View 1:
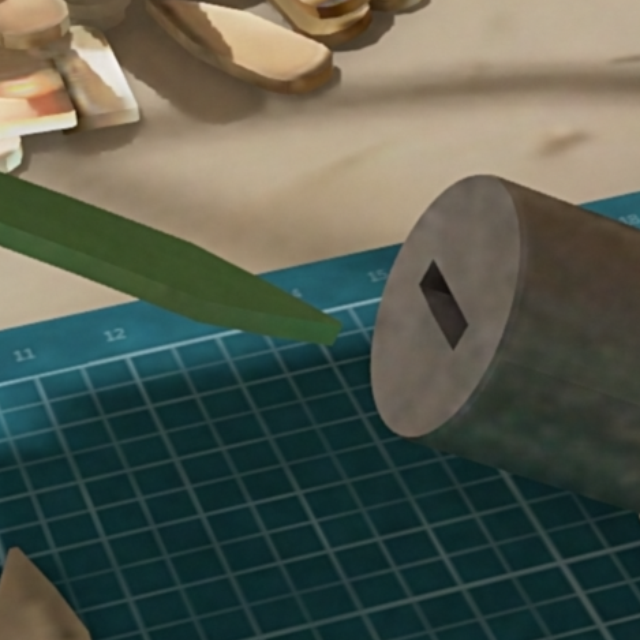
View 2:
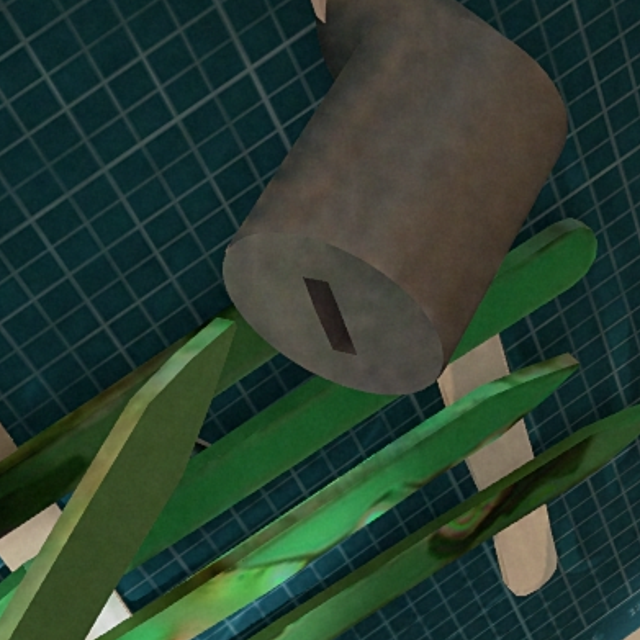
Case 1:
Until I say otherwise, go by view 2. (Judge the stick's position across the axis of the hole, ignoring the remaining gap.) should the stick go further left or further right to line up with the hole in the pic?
further right

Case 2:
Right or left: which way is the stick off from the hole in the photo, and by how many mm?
Left, 8.2 mm

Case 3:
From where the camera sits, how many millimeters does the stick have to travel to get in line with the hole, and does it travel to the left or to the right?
8.2 mm, to the right

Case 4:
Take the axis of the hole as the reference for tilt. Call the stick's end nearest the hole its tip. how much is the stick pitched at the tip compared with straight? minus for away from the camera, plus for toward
-2°

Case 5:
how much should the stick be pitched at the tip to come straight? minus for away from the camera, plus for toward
+2°

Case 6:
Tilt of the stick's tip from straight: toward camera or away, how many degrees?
Away, 2°
